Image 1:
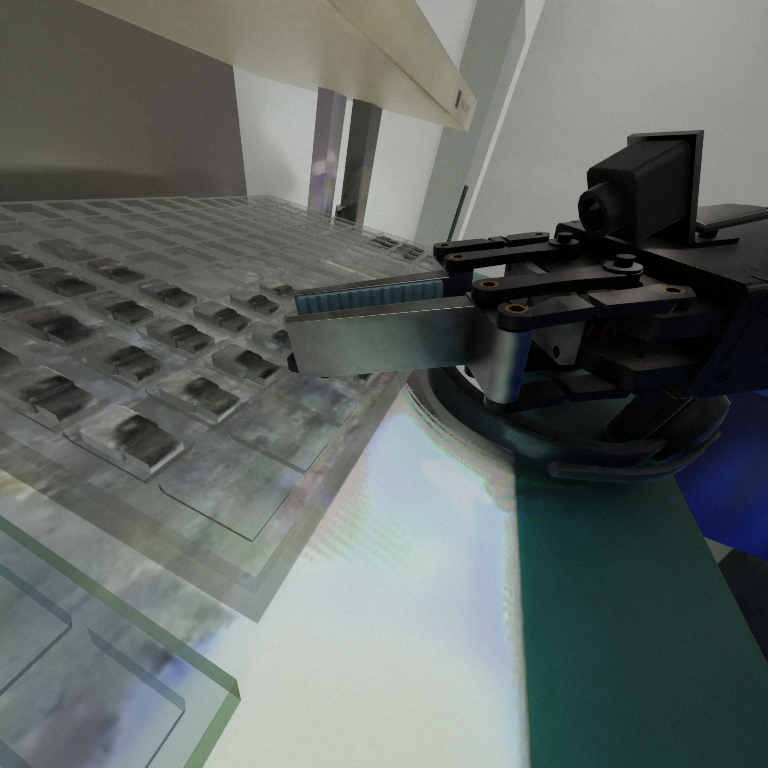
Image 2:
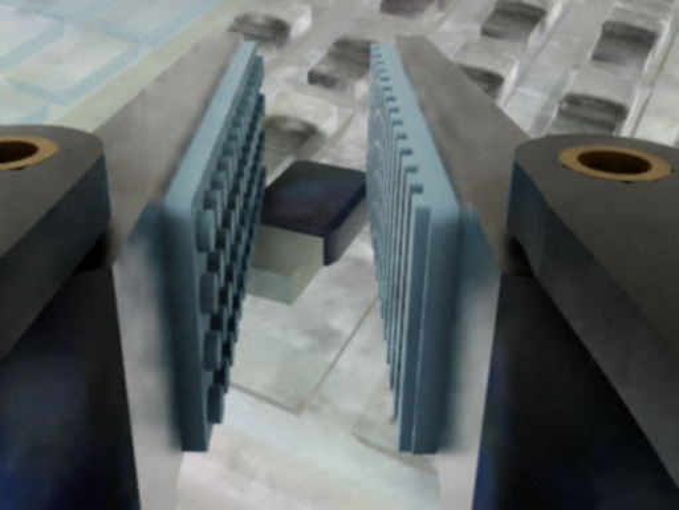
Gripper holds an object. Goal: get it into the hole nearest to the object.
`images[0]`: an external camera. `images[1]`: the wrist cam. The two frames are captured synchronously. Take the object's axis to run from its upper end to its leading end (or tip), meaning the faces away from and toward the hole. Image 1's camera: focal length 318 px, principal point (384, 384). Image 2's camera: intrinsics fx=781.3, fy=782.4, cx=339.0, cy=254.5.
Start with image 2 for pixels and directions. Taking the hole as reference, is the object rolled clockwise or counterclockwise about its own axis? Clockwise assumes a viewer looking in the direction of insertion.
counterclockwise
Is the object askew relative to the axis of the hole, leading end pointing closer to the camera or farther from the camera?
closer
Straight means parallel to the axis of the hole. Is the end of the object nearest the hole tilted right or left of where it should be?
left
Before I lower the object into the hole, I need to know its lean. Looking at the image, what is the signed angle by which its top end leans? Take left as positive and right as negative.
-2°
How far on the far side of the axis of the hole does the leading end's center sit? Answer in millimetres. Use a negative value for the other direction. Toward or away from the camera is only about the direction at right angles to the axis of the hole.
-2
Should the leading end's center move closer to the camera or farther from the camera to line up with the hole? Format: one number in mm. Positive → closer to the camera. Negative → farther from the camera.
-2
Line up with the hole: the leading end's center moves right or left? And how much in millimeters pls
0 mm
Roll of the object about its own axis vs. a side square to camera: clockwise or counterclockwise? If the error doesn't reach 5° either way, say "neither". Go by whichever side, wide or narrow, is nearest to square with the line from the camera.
clockwise
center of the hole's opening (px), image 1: (318, 395)
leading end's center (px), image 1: (326, 370)
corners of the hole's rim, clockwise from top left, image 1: (271, 391), (297, 370), (362, 398), (342, 423)
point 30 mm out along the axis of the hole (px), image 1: (326, 336)
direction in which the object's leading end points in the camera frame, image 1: [-0.05, 0.80, 0.60]
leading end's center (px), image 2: (297, 248)
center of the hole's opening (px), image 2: (299, 306)
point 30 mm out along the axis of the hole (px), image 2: (290, 150)
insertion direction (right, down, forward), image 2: [0.01, 0.73, 0.68]
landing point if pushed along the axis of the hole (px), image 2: (301, 314)
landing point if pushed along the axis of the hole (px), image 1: (322, 395)
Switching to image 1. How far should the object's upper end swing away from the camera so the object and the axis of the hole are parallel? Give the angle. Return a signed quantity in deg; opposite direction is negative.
-1
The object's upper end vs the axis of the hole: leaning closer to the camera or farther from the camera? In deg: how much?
farther, 1°
